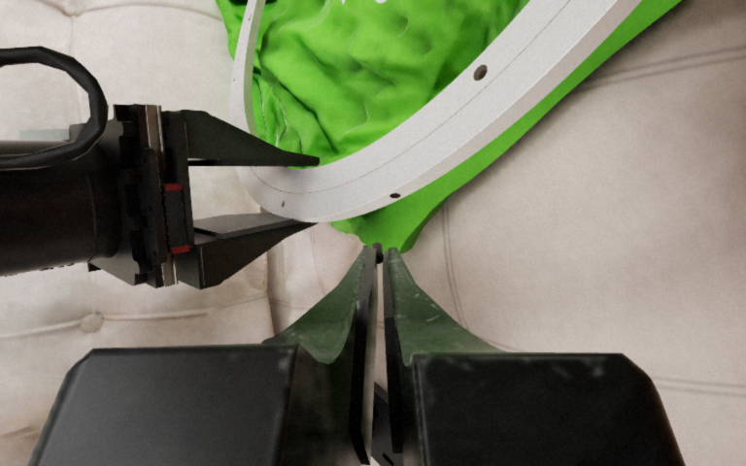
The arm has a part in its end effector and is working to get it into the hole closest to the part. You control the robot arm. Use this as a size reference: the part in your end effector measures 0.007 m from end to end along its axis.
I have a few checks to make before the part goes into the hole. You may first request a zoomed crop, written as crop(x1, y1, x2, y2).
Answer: crop(320, 190, 440, 310)
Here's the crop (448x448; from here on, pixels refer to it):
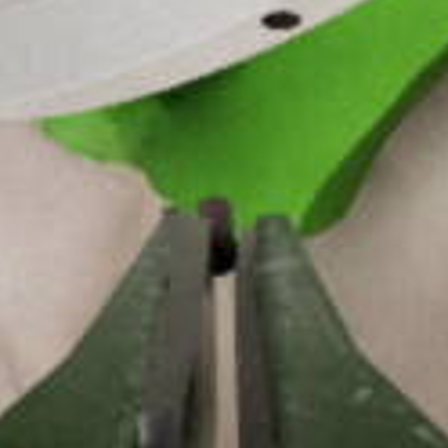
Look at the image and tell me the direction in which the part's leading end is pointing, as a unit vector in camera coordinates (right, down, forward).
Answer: [-0.04, -0.67, 0.74]
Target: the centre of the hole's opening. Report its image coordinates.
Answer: (281, 20)
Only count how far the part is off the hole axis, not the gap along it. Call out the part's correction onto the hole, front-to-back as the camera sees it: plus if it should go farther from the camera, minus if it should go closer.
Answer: +3.4 mm
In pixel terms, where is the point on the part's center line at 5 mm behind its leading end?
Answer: (215, 247)
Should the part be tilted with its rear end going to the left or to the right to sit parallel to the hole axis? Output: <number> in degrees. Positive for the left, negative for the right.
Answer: 2
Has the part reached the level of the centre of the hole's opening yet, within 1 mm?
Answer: No
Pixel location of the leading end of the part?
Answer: (213, 211)
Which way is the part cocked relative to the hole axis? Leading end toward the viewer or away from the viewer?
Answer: Away
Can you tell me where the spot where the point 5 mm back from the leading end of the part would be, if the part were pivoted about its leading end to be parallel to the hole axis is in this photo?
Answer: (214, 259)
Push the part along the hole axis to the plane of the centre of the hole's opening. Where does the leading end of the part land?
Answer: (209, 8)
